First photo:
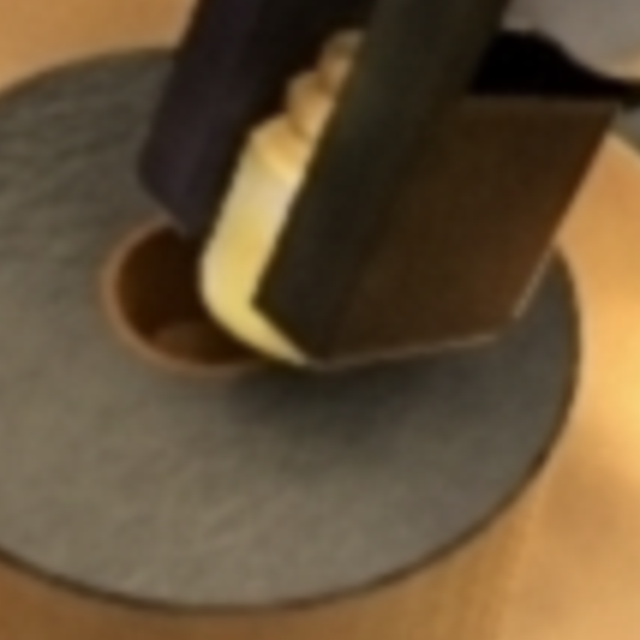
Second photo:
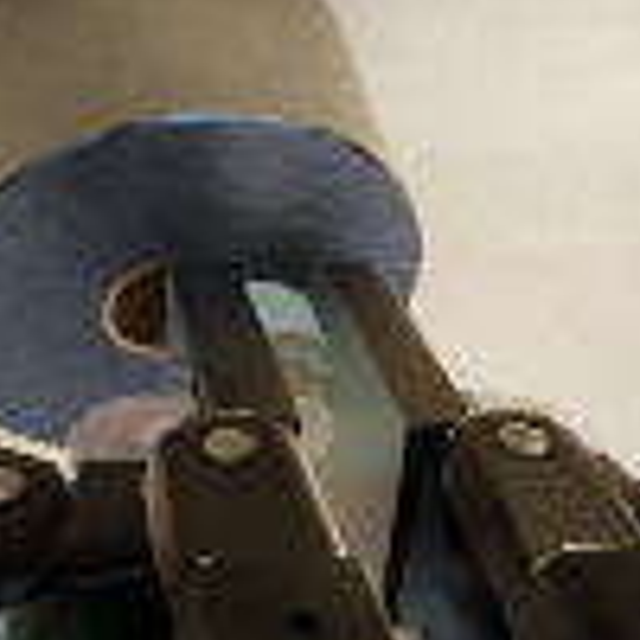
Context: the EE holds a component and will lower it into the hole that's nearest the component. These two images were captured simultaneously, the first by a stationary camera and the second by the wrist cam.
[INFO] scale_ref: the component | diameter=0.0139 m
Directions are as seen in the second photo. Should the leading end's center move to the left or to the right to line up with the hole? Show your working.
Leading end at [257, 334], hole at [176, 306]
Gap along the axis ≈ 4.9 mm
Pushed straight in, it lands at [248, 300]
Its miss has a component of 71.7 px to the right
Scale that way ≈ 9.0 px/mm
Offset = 71.7 / 9.0 = 8.0 mm
Answer: left
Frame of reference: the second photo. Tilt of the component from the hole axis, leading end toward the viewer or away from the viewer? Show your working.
If it were straight, the component would be seen about 52° from end-on
It's seen about 30° from end-on
Its back end leans 52 - 30 = 22° toward the viewer, so its leading end points away from the viewer
Answer: away
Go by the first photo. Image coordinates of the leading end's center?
[286, 313]
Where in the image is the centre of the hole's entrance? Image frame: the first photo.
[212, 288]
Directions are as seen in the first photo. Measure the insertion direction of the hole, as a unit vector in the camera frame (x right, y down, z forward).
[-0.19, 0.68, 0.71]
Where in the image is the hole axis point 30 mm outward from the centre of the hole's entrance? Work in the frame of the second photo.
[225, 535]
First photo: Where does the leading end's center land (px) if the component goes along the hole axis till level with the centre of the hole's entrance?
[282, 356]
